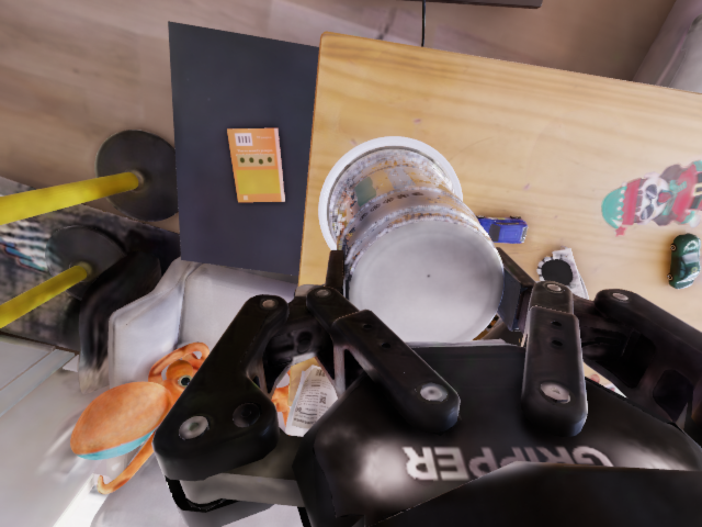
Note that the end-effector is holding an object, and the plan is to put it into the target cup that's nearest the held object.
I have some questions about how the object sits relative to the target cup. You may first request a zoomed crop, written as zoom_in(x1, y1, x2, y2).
zoom_in(200, 50, 500, 350)
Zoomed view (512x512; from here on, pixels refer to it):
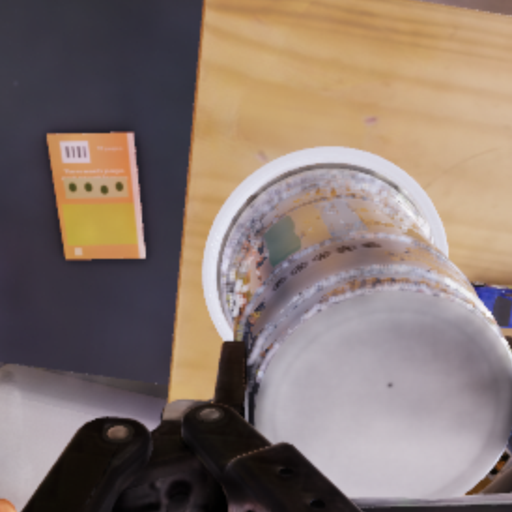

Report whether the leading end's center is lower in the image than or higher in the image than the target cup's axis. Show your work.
Leading end at (325, 278), target cup at (325, 278)
Gap along the axis ≈ 20.7 mm
Pushed straight in, it lands at (321, 267)
Its miss has a component of 11.3 px toward the top of the picture
Scale that way ≈ 2.1 px/mm
Offset = 11.3 / 2.1 = 5.4 mm
Answer: Higher

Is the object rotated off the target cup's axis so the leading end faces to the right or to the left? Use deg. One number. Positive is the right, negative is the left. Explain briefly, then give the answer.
Leading end at (325, 278)
50 mm back along its center line: (341, 316)
If it were straight, that would be at (340, 313)
The difference has a component of 1.5 px to the right
At about 2.81 px/mm, that's 1.5 / 2.81 = 0.5 mm
Its back end leans asin(0.5 / 50) = 1° that way, so its leading end points to the left
Answer: -1

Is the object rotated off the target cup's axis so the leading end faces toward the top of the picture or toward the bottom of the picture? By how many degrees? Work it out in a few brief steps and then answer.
Leading end at (325, 278)
50 mm back along its center line: (341, 316)
If it were straight, that would be at (340, 313)
The difference has a component of 3.2 px toward the bottom of the picture
At about 2.7 px/mm, that's 3.2 / 2.7 = 1.2 mm
Its back end leans asin(1.2 / 50) = 1° that way, so its leading end points toward the top of the picture
Answer: Up, 1°
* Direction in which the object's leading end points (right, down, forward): [0.00, -0.41, 0.91]
